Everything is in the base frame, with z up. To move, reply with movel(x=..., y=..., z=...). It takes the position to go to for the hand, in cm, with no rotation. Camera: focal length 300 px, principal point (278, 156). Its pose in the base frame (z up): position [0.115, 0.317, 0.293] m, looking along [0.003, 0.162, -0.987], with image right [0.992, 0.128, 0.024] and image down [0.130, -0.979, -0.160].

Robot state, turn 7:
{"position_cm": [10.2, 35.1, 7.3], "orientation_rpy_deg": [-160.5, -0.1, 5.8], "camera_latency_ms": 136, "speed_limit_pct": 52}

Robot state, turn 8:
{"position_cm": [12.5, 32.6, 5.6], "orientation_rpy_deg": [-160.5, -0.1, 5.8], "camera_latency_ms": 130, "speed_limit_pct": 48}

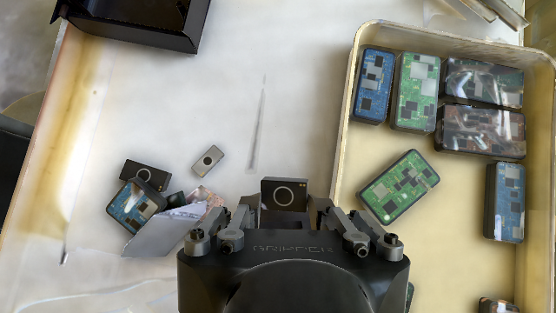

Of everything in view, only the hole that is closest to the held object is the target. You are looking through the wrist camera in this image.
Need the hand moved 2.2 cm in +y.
movel(x=12.5, y=34.8, z=5.6)
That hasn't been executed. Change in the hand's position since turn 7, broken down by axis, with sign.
[2.3, -2.5, -1.7]
